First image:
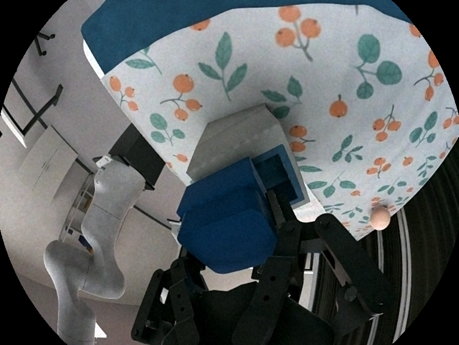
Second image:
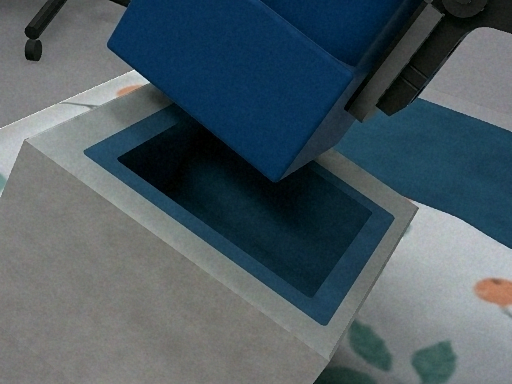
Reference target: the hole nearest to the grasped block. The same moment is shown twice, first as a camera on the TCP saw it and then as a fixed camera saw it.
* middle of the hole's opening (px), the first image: (261, 191)
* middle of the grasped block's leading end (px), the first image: (232, 197)
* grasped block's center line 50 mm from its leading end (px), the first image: (233, 240)
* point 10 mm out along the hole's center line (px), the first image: (262, 198)
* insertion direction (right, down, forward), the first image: [0.00, -0.57, 0.82]
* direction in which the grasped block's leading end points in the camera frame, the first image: [0.00, -0.46, 0.89]
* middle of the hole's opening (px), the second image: (256, 188)
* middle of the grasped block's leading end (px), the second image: (230, 100)
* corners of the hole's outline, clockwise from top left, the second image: (115, 158), (214, 102), (373, 212), (311, 299)
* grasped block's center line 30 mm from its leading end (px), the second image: (283, 20)
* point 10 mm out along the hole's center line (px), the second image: (272, 162)
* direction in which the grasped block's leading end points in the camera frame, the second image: [-0.54, 0.75, 0.39]
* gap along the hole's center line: 10.8 mm
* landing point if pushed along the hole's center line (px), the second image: (215, 127)
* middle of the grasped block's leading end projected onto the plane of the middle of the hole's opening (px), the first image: (232, 190)
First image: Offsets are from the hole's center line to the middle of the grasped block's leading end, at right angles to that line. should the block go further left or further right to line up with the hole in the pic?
further right
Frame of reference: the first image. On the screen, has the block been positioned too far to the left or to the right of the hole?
It has been positioned too far to the left.
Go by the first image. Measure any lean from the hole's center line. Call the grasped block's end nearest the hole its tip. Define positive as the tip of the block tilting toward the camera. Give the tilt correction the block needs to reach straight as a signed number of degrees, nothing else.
7
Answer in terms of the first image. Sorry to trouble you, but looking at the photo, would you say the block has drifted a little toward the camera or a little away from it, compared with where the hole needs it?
toward
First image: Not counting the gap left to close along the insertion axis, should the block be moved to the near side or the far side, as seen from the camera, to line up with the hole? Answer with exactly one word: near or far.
far
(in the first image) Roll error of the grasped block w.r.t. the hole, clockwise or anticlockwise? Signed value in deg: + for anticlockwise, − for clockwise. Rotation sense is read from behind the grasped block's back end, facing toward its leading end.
-3
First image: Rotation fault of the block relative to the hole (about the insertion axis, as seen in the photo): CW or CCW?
CW
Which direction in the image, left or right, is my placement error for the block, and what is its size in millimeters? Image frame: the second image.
Left, 20.0 mm
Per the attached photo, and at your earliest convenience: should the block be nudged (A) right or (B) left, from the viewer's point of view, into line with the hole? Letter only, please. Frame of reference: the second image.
A
